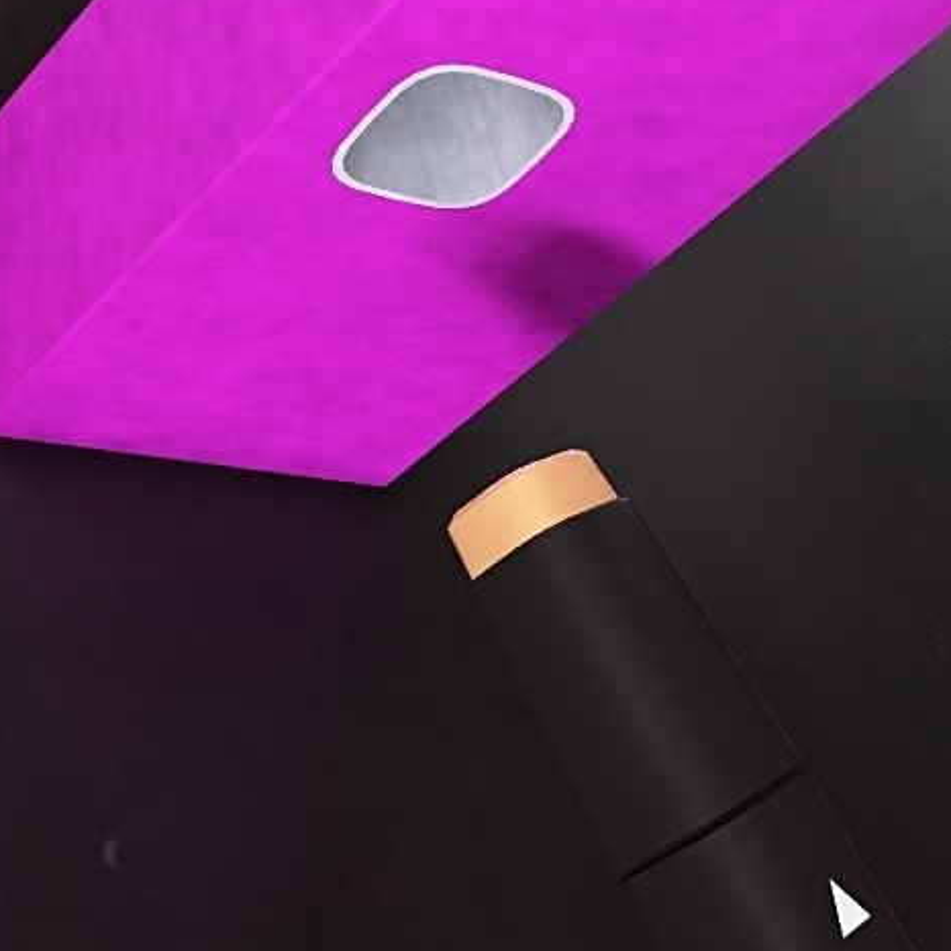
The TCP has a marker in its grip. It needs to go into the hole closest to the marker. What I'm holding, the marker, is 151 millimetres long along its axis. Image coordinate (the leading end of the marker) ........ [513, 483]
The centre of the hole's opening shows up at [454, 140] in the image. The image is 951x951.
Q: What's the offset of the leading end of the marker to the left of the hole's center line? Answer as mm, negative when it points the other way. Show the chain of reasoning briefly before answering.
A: Leading end at [513, 483], hole at [454, 140]
Gap along the axis ≈ 33.7 mm
Pushed straight in, it lands at [412, 127]
Its miss has a component of 37.2 px to the left
Scale that way ≈ 12.12 px/mm
Offset = 37.2 / 12.12 = 3.1 mm
So: +3.1
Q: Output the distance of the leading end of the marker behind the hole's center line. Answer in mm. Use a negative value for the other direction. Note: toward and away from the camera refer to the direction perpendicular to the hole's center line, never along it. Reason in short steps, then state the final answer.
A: Leading end at [513, 483], hole at [454, 140]
Gap along the axis ≈ 33.7 mm
Pushed straight in, it lands at [412, 127]
Its miss has a component of 22.9 px toward the viewer
Scale that way ≈ 7.05 px/mm
Offset = 22.9 / 7.05 = 3.2 mm
So: -3.2
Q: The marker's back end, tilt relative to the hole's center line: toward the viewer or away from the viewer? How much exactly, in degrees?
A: 16° away
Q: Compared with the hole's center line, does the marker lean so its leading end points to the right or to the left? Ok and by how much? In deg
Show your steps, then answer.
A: Leading end at [513, 483]
30 mm back along its center line: [711, 821]
If it were straight, that would be at [617, 849]
The difference has a component of 98.8 px to the right
At about 13.64 px/mm, that's 98.8 / 13.64 = 7.2 mm
Its back end leans asin(7.2 / 30) = 14° that way, so its leading end points to the left
So: 14° left
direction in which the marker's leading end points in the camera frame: [-0.51, -0.86, 0.04]
